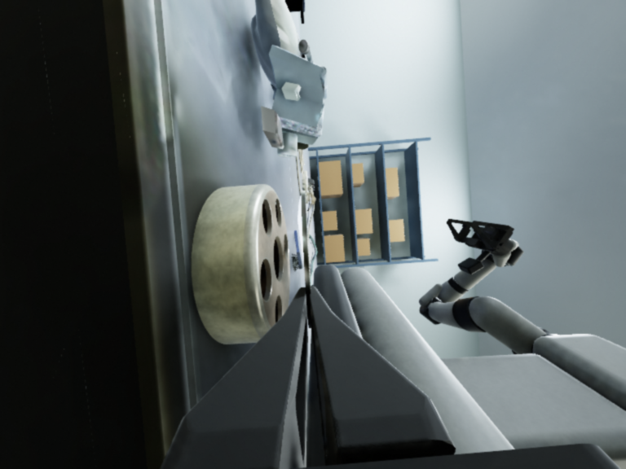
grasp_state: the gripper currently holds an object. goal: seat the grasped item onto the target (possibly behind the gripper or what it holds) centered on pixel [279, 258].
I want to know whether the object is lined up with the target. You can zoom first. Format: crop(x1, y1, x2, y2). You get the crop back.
crop(160, 140, 440, 420)
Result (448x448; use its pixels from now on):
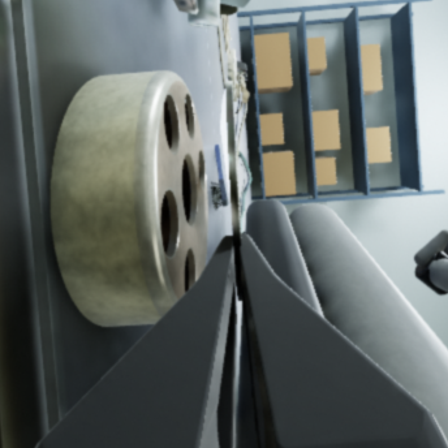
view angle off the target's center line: 78 deg
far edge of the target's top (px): x=207, y=188
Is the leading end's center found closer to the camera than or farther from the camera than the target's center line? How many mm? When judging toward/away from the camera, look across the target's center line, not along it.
Can't tell exactly from this view: probably between 7.0 mm closer and 5.0 mm farther. A closer look or another angle would help.
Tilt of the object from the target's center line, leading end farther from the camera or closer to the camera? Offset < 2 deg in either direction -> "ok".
closer
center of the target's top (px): x=190, y=189
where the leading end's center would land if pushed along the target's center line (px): x=190, y=189
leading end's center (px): x=232, y=186
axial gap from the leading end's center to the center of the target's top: 18.8 mm
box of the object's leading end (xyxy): [225, 81, 238, 301]
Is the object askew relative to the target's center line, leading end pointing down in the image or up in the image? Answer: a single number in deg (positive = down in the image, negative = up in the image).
-1
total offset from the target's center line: 0.6 mm
